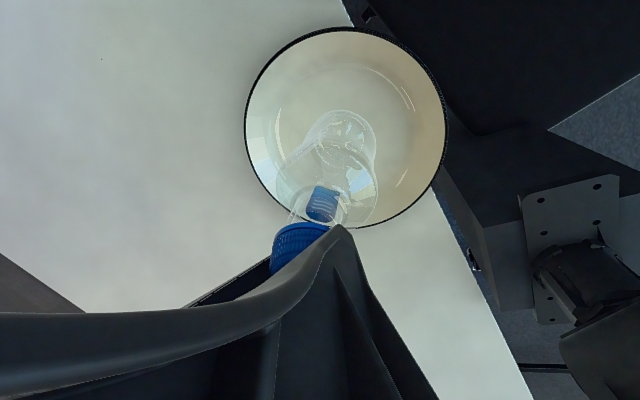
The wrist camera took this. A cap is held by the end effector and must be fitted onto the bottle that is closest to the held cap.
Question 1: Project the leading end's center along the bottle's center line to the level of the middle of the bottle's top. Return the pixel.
(310, 234)
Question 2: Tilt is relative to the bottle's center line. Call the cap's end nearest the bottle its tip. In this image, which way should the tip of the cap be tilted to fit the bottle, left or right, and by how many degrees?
Right, 12 degrees
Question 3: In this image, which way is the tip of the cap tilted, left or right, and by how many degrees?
Left, 12 degrees
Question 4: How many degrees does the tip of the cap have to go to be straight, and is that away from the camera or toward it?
9°, away from the camera
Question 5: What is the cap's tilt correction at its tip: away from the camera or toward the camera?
The tip needs 9° away from the camera.
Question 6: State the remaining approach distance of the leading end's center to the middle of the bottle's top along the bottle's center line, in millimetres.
7.2 mm
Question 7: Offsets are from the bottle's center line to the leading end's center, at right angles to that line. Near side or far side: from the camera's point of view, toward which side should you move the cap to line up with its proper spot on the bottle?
Near side
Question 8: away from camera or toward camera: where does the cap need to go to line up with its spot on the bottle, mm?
toward camera, 3.0 mm
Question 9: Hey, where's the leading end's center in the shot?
(307, 244)
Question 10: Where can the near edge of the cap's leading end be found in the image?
(316, 222)
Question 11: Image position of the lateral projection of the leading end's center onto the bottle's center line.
(308, 239)
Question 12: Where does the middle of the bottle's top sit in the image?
(312, 230)
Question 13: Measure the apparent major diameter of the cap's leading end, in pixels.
68 px
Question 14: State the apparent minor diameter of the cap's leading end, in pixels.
41 px
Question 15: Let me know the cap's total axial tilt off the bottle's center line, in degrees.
15°
